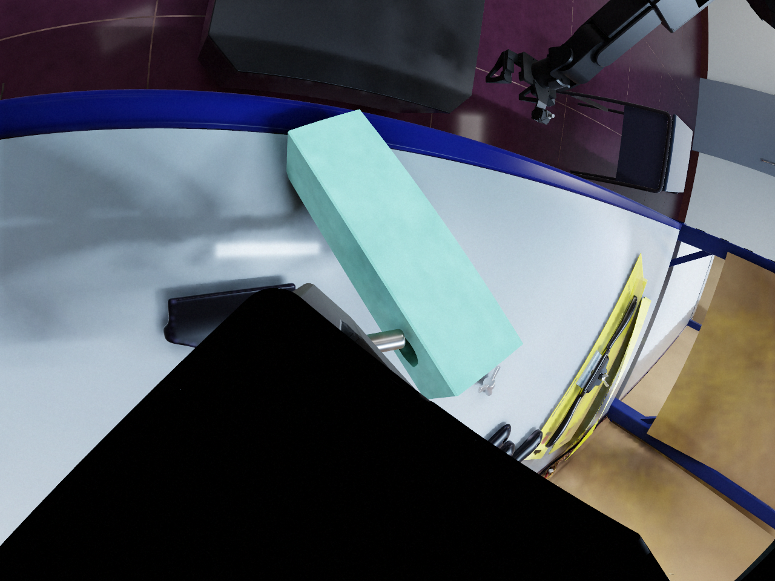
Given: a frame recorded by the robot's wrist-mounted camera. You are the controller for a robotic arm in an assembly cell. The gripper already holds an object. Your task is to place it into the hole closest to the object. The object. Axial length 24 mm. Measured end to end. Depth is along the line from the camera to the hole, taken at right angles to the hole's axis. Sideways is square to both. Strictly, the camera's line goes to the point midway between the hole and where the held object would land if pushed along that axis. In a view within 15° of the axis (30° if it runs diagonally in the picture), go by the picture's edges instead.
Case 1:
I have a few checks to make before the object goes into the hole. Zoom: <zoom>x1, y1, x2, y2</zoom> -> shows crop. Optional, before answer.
<zoom>360, 270, 480, 390</zoom>
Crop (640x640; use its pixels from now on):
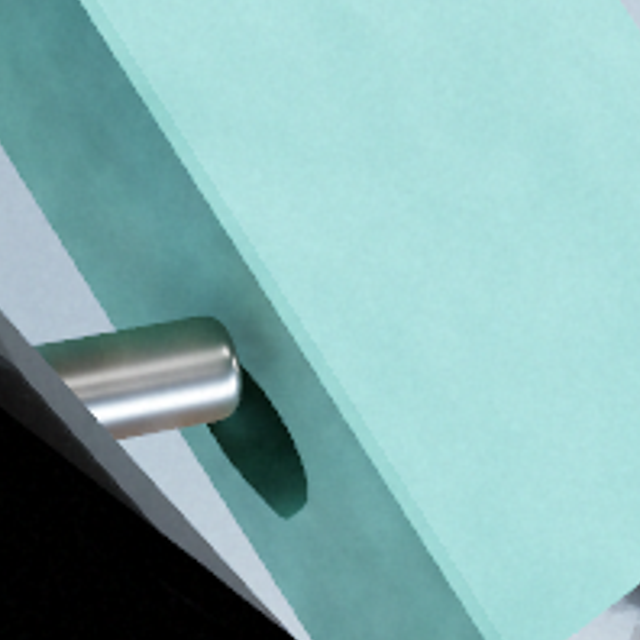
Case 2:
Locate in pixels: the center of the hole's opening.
(244, 427)
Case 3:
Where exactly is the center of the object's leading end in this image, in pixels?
(225, 364)
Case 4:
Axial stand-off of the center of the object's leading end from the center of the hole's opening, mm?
1.2 mm
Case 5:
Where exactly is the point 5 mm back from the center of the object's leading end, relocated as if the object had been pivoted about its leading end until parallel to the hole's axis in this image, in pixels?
(137, 419)
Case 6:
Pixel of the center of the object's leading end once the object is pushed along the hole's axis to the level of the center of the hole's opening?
(247, 351)
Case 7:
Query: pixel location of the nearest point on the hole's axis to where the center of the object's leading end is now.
(224, 439)
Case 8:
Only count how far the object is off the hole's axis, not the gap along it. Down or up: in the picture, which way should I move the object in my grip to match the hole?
down
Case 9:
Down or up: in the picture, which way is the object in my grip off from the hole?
up
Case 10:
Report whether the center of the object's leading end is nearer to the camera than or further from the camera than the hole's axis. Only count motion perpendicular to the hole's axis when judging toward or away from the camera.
nearer
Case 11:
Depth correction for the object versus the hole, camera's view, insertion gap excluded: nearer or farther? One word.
farther
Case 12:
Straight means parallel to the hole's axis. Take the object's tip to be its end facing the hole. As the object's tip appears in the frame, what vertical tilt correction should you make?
Tip tilted up
